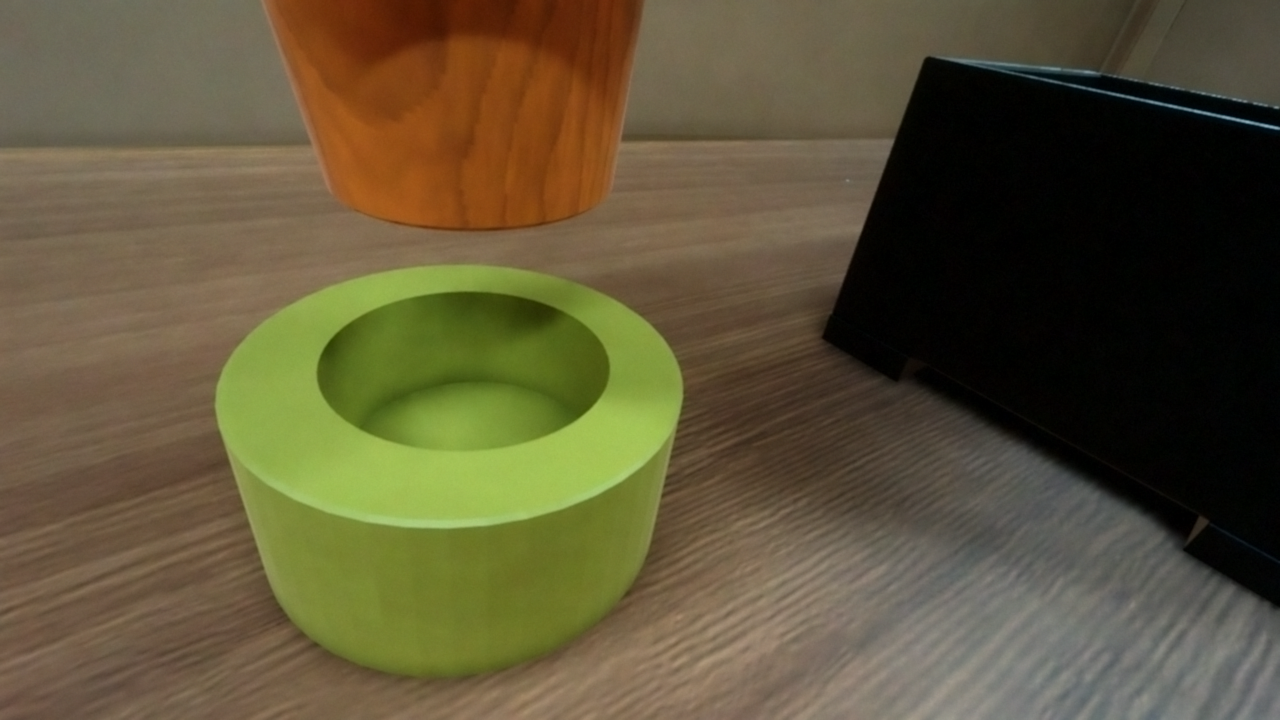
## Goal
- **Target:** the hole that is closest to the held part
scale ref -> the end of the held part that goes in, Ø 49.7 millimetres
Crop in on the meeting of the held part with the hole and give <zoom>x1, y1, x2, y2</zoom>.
<zoom>90, 0, 770, 680</zoom>
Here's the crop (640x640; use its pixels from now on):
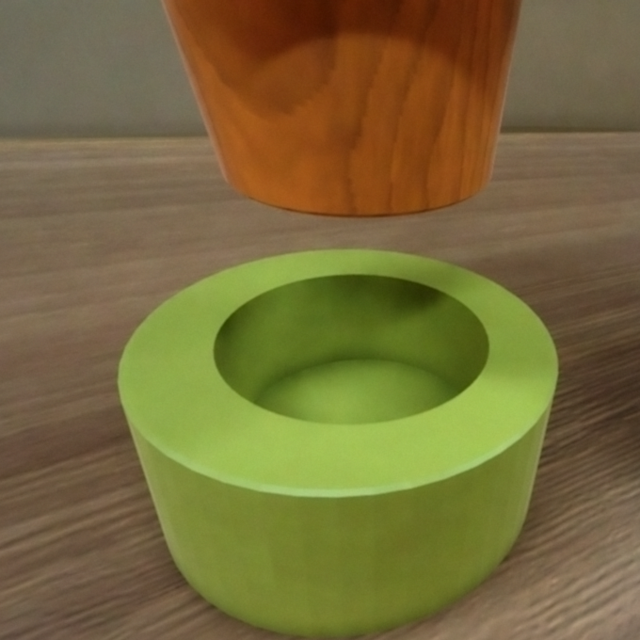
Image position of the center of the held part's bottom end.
(364, 171)
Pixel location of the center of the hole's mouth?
(360, 335)
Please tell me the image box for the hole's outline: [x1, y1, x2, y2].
[213, 274, 488, 424]
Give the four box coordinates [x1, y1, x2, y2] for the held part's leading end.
[224, 137, 491, 220]
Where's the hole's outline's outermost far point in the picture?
(359, 274)
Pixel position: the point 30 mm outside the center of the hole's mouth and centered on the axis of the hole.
(357, 183)
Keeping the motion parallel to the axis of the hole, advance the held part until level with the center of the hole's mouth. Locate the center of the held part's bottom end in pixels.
(365, 317)
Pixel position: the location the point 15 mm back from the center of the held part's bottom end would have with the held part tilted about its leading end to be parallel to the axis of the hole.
(363, 78)
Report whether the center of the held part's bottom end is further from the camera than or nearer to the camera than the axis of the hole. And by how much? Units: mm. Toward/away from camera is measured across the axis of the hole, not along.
6.5 mm further
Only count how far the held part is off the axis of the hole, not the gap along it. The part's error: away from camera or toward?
Away from the camera.
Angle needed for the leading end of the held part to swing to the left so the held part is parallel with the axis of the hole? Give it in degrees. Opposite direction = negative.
4
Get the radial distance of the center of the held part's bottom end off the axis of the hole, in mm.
6.6
